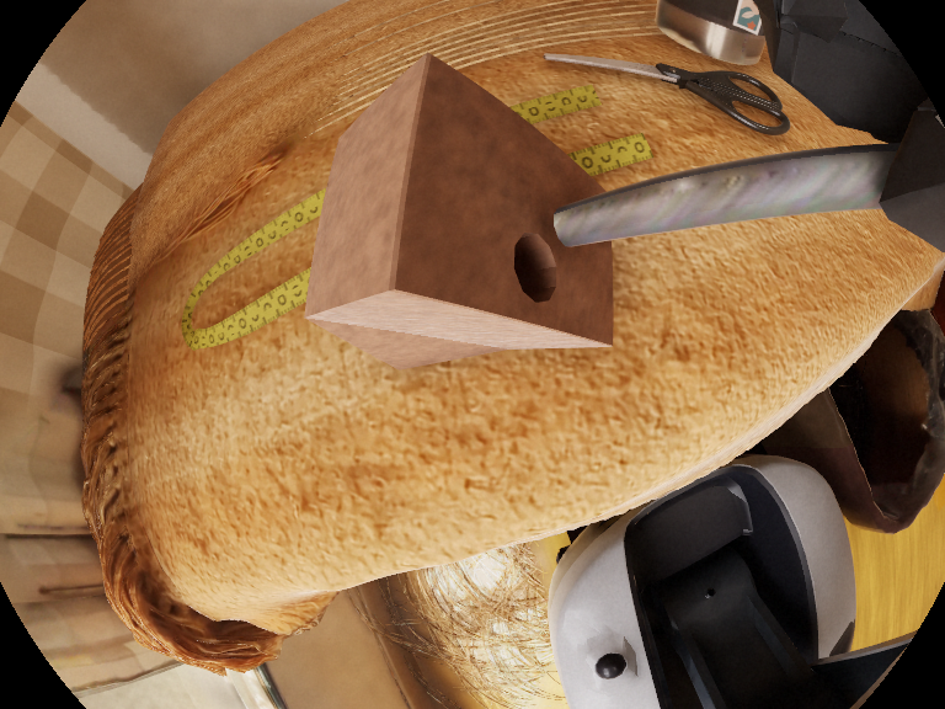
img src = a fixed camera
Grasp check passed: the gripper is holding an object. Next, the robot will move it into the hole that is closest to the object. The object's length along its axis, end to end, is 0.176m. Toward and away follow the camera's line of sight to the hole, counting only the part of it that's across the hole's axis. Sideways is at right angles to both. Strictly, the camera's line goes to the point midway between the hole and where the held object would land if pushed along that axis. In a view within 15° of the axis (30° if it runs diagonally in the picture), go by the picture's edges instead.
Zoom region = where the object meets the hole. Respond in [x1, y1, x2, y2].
[450, 70, 740, 360]
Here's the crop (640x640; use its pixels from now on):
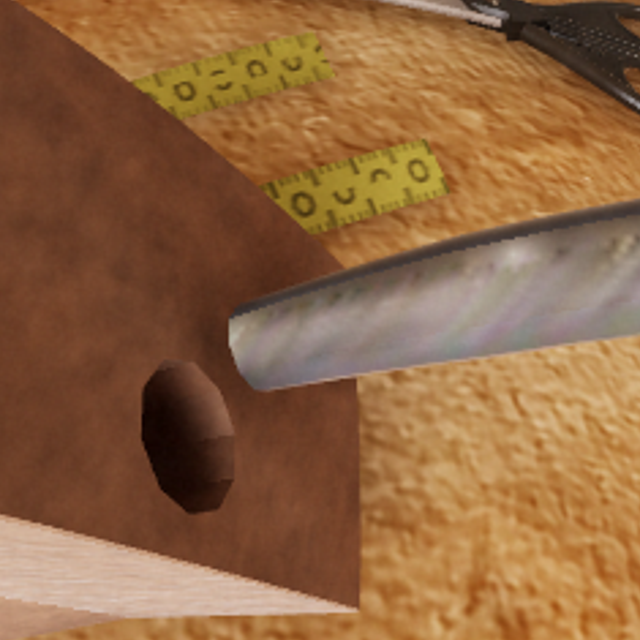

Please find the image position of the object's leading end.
(253, 347)

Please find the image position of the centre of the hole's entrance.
(192, 436)

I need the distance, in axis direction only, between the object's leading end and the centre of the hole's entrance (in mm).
4 mm

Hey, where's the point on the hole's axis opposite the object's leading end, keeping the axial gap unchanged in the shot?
(226, 429)

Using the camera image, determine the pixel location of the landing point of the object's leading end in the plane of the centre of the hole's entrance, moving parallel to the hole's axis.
(221, 356)

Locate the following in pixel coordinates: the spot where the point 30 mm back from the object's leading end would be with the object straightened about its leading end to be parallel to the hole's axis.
(523, 290)

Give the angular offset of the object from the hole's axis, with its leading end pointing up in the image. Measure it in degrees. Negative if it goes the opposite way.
-1

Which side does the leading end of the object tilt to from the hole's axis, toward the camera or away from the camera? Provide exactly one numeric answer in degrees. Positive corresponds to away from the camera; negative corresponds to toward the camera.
0

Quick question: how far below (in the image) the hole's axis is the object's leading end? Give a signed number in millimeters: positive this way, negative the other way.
-8

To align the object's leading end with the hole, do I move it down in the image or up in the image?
down

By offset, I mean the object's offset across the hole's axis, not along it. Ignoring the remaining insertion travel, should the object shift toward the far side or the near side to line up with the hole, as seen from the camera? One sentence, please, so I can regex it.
It should shift toward the near side.

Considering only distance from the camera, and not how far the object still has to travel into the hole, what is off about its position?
It is too far from the camera
